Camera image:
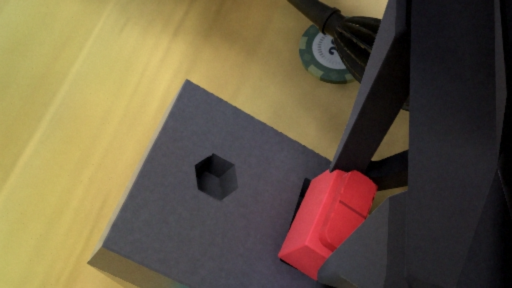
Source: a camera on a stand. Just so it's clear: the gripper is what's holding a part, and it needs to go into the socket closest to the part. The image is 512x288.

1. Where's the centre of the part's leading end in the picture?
(314, 228)
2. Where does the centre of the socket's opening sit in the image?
(312, 227)
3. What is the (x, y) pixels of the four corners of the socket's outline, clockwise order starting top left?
(305, 176), (342, 197), (321, 281), (279, 260)
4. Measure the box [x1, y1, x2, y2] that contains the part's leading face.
[277, 179, 347, 281]
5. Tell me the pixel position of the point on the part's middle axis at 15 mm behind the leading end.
(337, 216)
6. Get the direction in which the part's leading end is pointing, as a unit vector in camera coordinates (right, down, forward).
[-0.38, 0.37, 0.85]
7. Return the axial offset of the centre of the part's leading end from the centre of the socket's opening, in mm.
2
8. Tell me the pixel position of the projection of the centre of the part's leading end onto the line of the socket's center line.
(315, 225)
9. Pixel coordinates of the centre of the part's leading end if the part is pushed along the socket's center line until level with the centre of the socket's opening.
(311, 229)
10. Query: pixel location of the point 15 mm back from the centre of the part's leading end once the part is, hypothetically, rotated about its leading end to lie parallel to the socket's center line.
(338, 216)
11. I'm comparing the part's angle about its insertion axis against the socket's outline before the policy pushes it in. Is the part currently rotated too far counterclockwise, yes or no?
No.
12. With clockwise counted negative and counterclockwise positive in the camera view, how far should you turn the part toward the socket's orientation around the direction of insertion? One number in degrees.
+6°
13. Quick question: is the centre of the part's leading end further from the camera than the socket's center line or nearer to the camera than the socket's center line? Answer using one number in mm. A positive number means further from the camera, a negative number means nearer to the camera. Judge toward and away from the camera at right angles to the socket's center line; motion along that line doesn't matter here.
-1
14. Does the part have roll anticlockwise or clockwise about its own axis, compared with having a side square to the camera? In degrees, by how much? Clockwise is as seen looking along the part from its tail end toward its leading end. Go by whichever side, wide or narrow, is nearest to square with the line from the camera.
36 degrees anticlockwise
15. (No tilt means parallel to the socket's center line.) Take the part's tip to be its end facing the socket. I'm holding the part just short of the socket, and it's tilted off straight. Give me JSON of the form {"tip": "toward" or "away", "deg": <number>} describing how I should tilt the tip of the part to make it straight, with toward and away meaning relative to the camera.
{"tip": "toward", "deg": 3}
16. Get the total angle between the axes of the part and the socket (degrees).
3
